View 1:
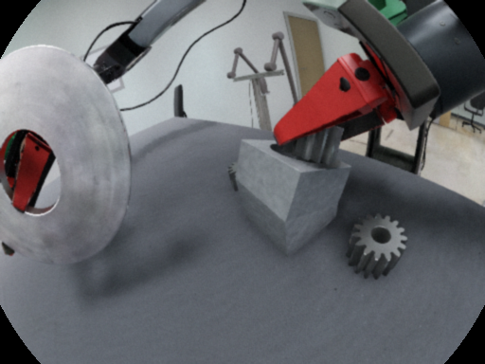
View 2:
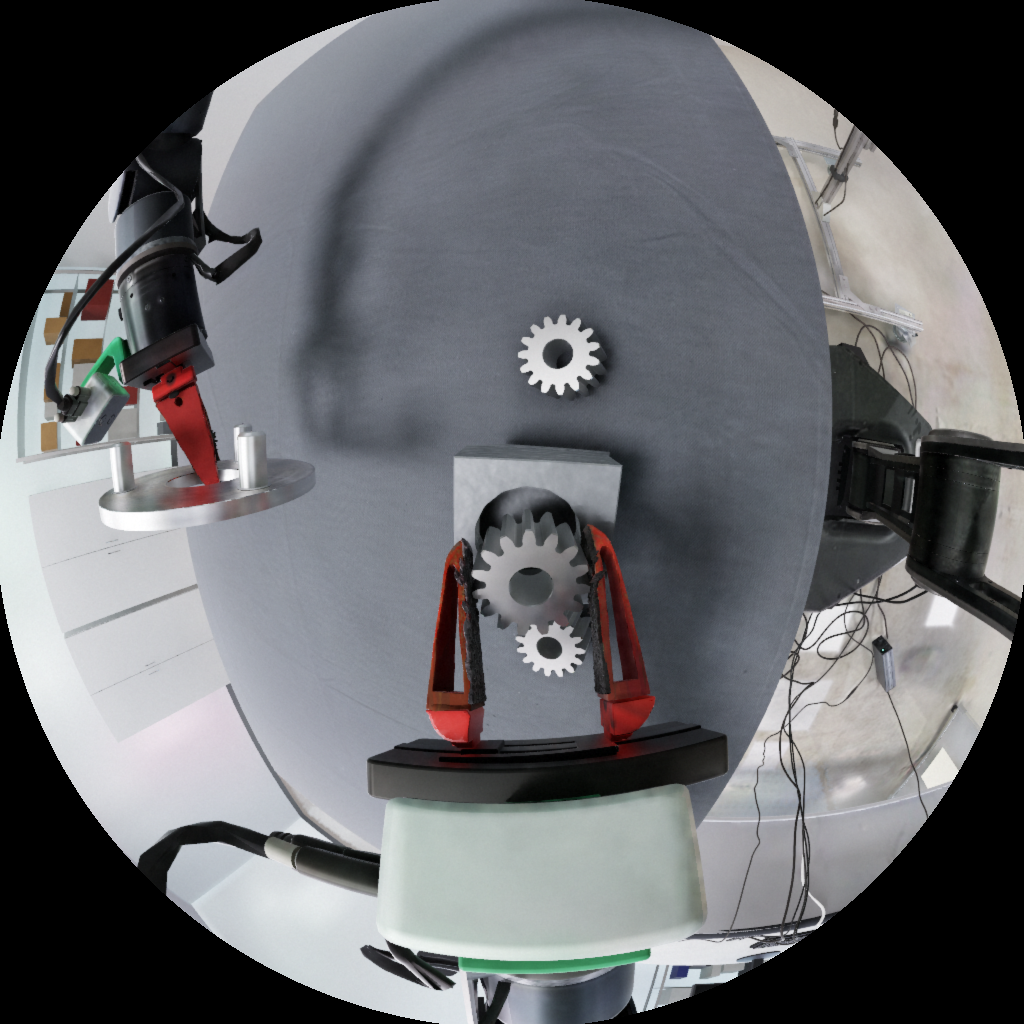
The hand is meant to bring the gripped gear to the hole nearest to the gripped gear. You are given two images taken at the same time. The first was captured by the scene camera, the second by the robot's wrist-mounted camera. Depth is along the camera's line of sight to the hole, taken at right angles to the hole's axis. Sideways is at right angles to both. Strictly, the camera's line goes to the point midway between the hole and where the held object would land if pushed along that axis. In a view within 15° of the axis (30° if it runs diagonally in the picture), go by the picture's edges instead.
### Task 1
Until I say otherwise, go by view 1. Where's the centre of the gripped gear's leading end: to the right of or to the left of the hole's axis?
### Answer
right

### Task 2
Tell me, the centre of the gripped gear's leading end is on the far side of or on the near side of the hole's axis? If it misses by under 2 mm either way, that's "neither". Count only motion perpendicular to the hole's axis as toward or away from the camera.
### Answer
near side

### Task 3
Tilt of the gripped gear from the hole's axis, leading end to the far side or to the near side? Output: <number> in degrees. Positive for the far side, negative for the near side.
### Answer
-1

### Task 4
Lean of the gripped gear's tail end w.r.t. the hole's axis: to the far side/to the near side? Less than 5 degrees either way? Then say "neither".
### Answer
neither
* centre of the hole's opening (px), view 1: (297, 152)
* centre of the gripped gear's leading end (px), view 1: (307, 153)
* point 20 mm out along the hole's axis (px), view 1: (304, 126)
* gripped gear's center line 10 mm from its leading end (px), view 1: (310, 140)
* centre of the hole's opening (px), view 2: (527, 538)
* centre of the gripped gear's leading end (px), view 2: (529, 558)
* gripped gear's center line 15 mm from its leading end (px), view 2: (530, 574)
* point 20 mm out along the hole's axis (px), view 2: (528, 559)
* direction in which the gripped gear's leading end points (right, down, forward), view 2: [0.02, -0.28, 0.96]
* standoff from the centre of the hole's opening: 2 mm
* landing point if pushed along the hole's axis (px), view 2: (529, 556)
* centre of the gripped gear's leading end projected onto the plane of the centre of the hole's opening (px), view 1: (306, 156)

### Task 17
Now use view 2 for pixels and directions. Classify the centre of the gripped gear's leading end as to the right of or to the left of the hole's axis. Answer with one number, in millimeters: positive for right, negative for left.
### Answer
1
